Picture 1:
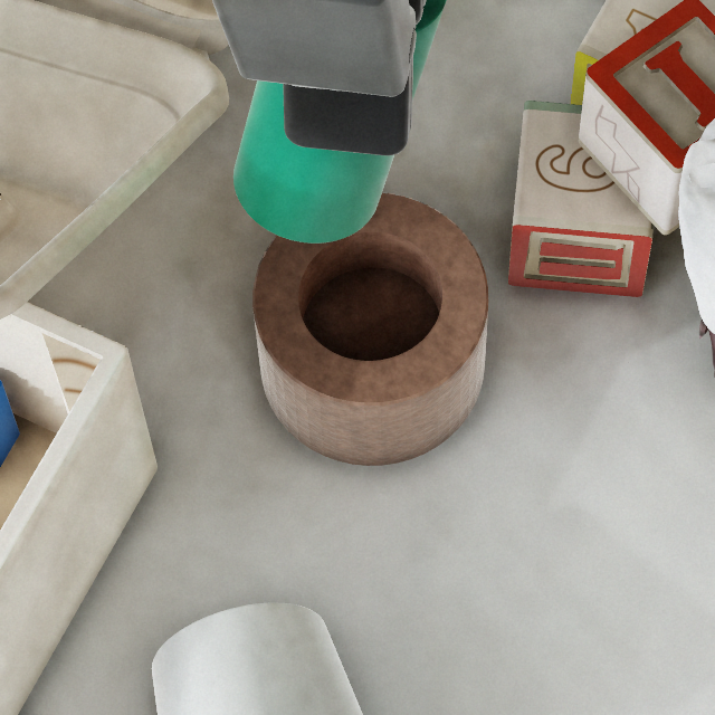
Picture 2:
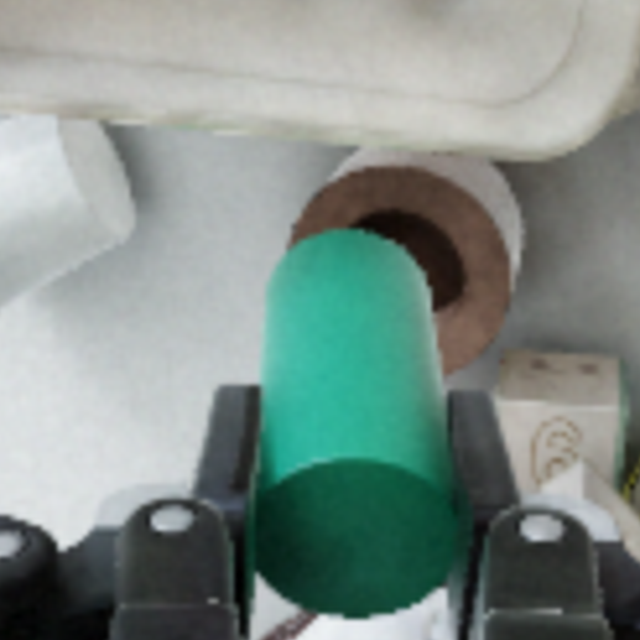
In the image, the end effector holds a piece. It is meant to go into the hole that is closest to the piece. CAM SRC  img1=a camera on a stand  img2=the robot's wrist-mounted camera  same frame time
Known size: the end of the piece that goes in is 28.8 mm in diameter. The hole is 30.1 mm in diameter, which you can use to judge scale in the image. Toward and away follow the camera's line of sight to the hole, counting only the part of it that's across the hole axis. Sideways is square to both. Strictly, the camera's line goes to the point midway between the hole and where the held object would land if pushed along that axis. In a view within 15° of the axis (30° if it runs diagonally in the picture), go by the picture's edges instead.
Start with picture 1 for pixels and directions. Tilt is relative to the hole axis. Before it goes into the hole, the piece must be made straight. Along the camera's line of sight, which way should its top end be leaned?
Toward the camera

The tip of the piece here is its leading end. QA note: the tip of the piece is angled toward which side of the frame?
Left

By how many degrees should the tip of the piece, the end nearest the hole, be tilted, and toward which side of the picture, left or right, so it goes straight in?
12° to the right

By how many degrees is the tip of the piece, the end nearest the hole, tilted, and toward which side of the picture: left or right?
12° to the left

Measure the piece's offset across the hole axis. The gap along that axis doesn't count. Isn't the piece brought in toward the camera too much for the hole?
No

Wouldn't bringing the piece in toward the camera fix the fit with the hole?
Yes

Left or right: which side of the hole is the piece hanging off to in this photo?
left

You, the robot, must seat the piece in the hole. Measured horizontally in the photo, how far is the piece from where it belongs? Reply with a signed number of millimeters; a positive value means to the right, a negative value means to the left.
-12 mm
